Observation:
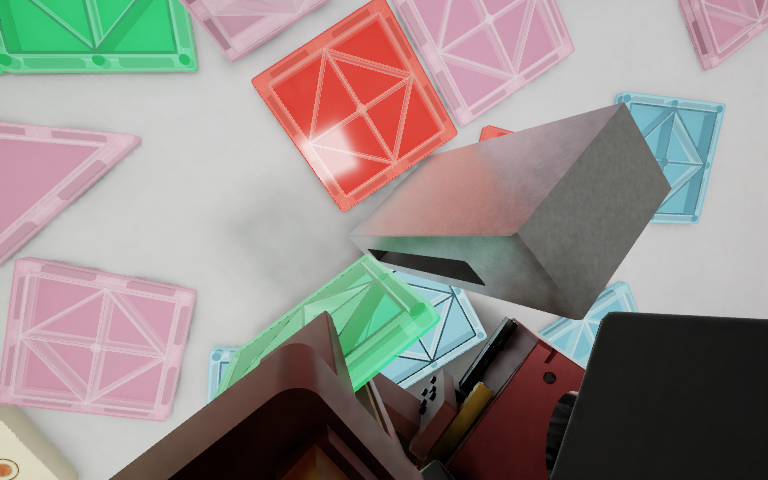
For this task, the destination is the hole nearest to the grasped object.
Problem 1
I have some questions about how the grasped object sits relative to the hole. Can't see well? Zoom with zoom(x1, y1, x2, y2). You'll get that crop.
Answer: zoom(310, 170, 580, 440)
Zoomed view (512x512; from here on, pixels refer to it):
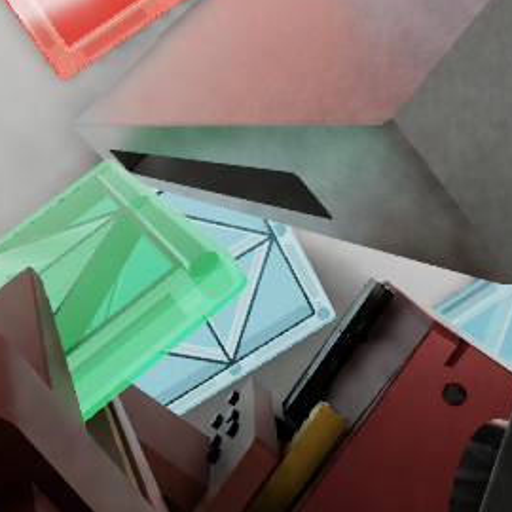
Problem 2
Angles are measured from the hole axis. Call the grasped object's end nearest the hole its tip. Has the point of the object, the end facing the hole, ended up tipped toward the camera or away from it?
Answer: Toward the camera
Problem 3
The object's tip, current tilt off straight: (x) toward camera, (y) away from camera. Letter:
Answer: x
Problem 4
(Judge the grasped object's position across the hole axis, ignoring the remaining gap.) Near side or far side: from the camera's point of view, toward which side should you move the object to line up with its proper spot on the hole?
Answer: Near side
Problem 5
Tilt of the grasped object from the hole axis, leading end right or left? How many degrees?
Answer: 9.7° right
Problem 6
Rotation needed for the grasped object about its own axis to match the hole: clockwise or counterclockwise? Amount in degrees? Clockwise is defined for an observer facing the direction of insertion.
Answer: 1.8° counterclockwise
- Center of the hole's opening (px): (183, 172)
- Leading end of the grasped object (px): (158, 200)
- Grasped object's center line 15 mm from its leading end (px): (95, 248)
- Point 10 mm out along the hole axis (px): (147, 212)
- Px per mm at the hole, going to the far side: 1.3
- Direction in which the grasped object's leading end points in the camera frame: [0.79, -0.59, 0.14]
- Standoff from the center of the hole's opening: 6 mm
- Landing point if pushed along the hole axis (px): (178, 178)
